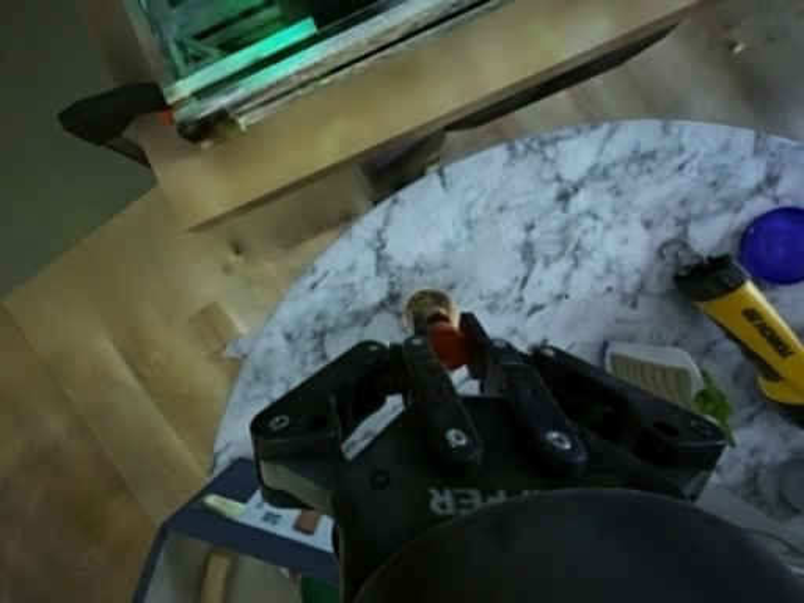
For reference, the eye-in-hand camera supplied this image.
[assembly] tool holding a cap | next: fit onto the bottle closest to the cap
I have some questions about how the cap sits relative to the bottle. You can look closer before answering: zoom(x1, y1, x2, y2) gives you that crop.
zoom(380, 270, 540, 430)
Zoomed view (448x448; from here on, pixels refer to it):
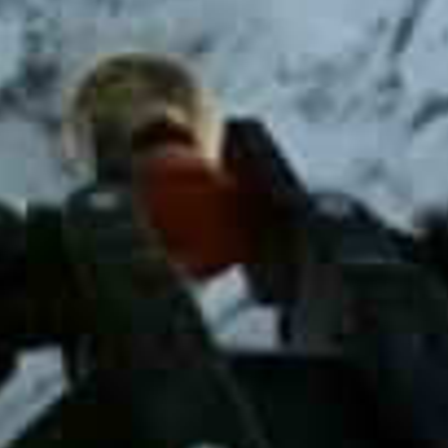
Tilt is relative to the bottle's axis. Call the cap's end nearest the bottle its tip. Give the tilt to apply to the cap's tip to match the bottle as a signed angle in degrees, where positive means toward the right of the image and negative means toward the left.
+6°
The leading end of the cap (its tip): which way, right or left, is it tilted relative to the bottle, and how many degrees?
Left, 6°
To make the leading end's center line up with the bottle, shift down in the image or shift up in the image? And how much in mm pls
Up, 5.7 mm
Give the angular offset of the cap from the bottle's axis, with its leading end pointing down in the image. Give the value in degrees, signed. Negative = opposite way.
-9
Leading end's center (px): (171, 196)
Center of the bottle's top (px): (158, 161)
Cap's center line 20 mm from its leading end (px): (191, 233)
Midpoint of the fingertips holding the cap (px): (168, 159)
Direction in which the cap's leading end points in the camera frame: [-0.05, -0.20, 0.98]
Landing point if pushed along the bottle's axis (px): (167, 187)
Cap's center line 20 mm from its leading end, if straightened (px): (180, 216)
